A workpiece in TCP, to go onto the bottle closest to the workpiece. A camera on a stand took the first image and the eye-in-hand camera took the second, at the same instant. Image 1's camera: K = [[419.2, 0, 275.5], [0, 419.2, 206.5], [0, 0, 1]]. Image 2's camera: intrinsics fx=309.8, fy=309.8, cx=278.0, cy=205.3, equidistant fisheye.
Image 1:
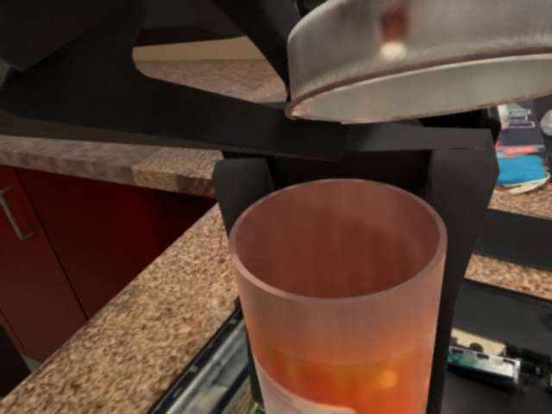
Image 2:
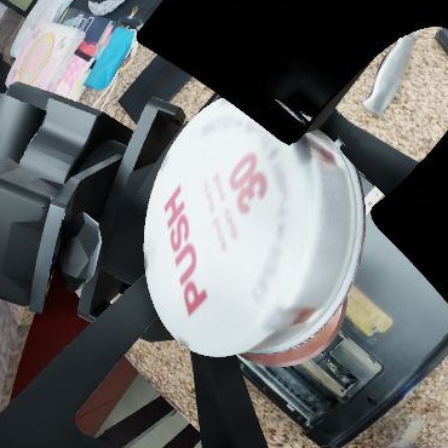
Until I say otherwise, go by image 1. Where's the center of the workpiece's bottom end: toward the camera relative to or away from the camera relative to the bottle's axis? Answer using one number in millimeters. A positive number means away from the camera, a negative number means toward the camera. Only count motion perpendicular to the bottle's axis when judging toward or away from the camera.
6
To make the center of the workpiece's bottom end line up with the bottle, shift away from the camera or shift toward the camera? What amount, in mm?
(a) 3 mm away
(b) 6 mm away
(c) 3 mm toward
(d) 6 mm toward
d
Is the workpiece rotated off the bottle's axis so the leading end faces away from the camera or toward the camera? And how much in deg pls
27° toward
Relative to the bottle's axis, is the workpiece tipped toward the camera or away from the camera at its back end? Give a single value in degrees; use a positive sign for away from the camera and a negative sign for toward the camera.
27
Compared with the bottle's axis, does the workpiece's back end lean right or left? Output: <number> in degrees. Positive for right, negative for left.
-5
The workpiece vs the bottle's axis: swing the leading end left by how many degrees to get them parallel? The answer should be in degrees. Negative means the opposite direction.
5
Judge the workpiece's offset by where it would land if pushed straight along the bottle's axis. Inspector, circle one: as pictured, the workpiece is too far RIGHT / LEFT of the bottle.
Right
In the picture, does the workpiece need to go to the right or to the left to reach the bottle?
It needs to go to the left.
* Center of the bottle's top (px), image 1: (333, 228)
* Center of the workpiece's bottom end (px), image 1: (432, 99)
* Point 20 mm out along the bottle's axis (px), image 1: (329, 149)
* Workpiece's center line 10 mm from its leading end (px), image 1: (428, 49)
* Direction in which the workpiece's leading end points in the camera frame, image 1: [0.09, 0.99, 0.06]
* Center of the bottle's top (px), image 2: (270, 296)
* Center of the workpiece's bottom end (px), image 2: (250, 228)
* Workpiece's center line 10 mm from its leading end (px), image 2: (217, 221)
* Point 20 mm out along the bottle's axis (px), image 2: (249, 308)
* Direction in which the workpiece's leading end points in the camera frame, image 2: [0.65, 0.20, 0.73]
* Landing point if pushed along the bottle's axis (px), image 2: (279, 232)
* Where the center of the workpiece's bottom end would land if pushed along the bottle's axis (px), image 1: (423, 216)
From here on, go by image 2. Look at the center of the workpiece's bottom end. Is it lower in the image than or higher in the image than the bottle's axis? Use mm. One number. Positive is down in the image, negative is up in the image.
-20
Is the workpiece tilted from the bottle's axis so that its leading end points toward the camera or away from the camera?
Toward
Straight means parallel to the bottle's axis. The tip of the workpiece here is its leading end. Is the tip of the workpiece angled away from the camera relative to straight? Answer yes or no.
no
